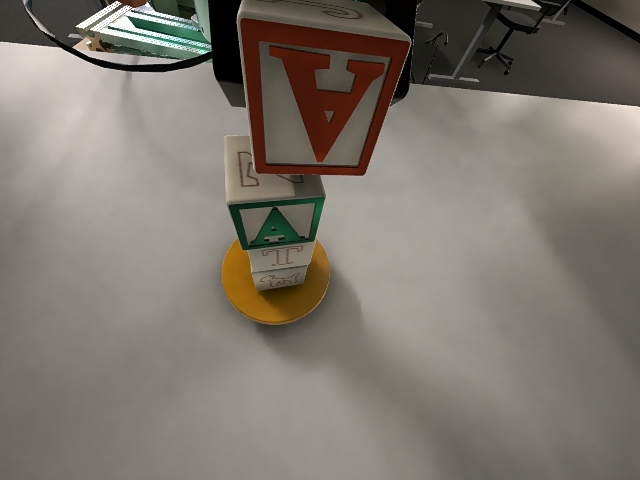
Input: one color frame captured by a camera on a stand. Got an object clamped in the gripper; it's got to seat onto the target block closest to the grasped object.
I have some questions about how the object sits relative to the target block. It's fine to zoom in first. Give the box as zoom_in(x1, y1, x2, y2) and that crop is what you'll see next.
zoom_in(150, 30, 490, 370)
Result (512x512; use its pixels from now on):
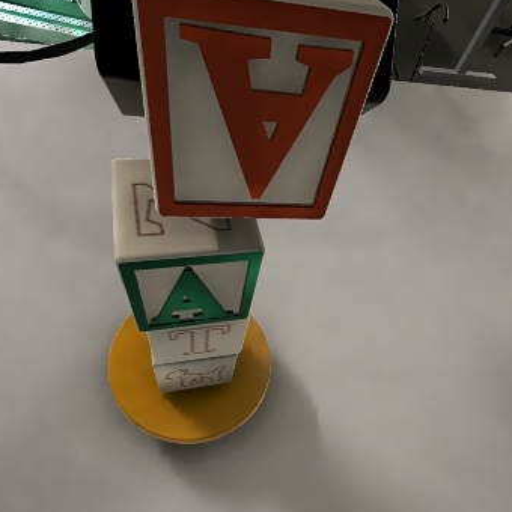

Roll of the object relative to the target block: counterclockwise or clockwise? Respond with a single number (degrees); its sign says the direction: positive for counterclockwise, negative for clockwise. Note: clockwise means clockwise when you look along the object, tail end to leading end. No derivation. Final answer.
-6

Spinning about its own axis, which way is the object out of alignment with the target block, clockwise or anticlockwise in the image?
It's out clockwise.

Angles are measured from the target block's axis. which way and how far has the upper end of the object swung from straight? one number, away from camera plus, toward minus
+7°
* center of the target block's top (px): [184, 200]
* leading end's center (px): [235, 173]
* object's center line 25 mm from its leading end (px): [250, 14]
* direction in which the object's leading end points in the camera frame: [-0.13, 0.60, 0.79]
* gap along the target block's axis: 8.0 mm
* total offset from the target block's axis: 10.3 mm
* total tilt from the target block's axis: 7 degrees
